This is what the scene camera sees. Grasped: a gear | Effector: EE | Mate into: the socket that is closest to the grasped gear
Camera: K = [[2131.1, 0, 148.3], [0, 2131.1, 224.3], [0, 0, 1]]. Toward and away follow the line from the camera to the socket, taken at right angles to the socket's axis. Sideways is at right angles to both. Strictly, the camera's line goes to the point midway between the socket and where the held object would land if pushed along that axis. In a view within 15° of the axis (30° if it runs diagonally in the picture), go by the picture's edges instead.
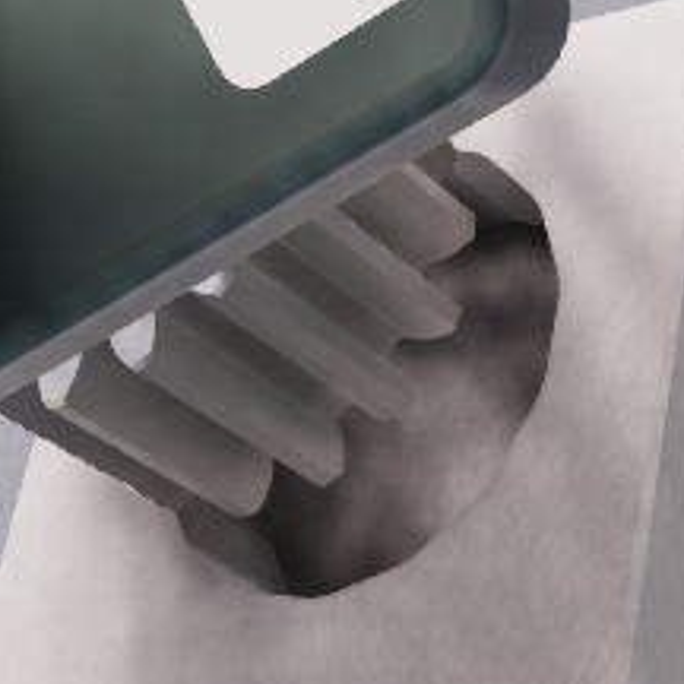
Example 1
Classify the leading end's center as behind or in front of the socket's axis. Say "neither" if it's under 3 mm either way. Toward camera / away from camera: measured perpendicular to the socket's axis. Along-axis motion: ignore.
behind
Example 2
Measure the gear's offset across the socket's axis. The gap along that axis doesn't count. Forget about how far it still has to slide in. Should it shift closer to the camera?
Yes
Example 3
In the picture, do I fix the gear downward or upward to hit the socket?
Fix it downward in the picture.
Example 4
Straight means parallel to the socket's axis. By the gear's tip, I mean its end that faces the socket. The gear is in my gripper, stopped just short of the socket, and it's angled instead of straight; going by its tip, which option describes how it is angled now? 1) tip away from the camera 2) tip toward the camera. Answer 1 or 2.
1
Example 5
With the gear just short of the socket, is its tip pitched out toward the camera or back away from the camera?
Back away from the camera
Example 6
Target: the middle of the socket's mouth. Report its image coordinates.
[348, 362]
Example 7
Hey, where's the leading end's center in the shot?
[272, 296]
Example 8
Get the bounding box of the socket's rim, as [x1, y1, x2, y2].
[165, 146, 559, 596]
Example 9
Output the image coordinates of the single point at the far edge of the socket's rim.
[222, 276]
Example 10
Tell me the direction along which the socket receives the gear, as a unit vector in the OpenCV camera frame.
[0.68, 0.46, 0.58]
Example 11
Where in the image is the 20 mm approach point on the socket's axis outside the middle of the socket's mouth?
[198, 261]
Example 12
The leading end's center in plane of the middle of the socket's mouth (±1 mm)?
no
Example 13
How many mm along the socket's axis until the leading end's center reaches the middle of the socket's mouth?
5.4 mm
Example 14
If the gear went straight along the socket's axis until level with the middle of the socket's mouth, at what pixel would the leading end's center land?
[310, 321]
